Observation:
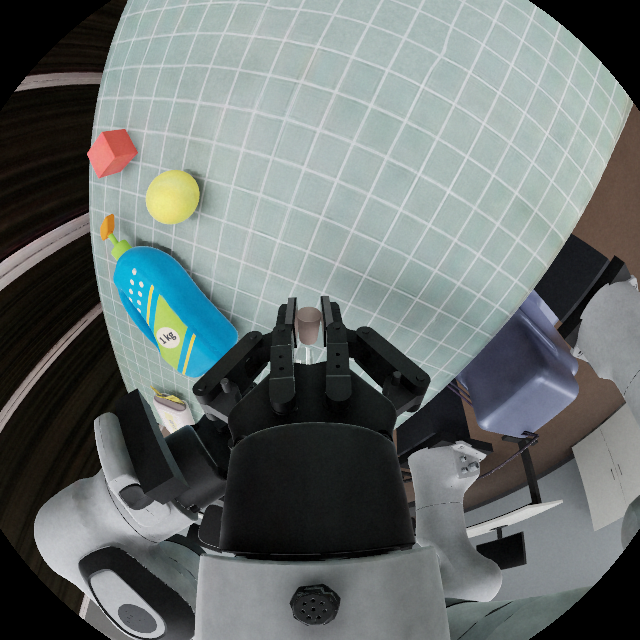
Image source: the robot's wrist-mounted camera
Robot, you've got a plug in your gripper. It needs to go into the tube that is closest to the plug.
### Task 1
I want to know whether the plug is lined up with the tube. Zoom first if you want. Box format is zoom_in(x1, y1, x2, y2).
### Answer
zoom_in(270, 300, 370, 400)
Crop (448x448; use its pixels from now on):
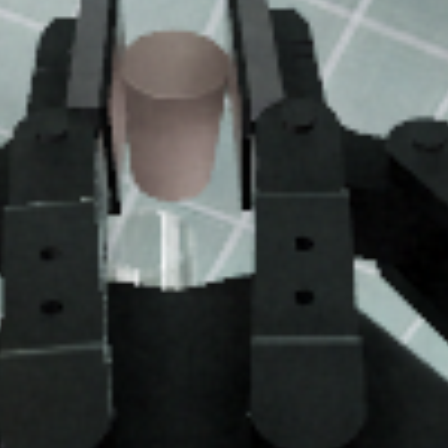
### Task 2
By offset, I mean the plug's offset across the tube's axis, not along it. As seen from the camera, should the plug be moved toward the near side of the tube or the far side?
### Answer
far
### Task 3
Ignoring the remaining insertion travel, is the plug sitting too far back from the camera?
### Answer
No.
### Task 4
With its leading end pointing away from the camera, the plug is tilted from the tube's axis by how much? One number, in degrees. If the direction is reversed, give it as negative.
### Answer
4
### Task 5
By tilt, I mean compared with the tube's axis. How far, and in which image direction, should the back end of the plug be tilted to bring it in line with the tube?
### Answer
3° to the left
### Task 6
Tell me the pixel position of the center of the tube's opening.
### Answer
[147, 238]
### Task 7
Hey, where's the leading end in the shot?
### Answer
[171, 174]
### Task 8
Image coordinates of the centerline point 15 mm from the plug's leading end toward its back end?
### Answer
[172, 115]
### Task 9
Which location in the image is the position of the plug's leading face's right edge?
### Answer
[212, 173]
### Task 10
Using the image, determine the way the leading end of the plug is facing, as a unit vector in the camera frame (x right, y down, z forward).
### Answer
[-0.05, 0.76, 0.65]
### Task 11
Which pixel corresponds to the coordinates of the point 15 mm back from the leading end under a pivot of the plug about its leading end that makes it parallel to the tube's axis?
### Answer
[168, 112]
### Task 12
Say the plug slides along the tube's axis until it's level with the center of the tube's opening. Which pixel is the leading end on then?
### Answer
[174, 249]
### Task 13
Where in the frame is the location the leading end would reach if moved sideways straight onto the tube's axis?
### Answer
[142, 163]
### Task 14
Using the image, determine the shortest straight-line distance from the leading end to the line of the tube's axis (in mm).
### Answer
7
